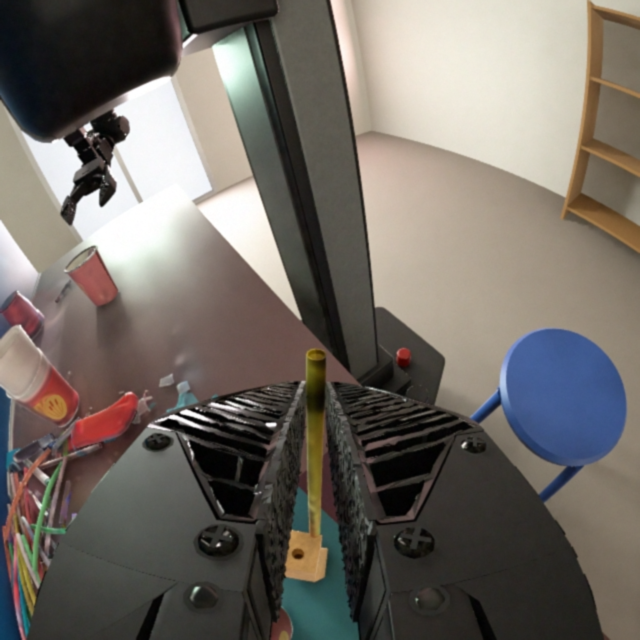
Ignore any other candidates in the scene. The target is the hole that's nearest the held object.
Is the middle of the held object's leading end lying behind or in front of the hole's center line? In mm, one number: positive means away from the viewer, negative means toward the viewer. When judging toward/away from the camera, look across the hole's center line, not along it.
+11

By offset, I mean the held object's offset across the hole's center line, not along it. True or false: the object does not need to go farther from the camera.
True

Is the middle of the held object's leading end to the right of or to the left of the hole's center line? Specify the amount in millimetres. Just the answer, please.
Right, 10 mm

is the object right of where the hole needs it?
yes

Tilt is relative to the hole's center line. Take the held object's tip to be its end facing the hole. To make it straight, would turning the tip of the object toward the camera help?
No

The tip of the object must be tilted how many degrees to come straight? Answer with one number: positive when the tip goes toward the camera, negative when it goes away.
-5°
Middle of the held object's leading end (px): (314, 533)
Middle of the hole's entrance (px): (297, 553)
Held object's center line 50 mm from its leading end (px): (315, 491)
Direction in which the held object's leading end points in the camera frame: [-0.02, 0.88, 0.47]
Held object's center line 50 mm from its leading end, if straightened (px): (315, 500)
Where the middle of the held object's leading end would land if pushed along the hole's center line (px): (314, 536)
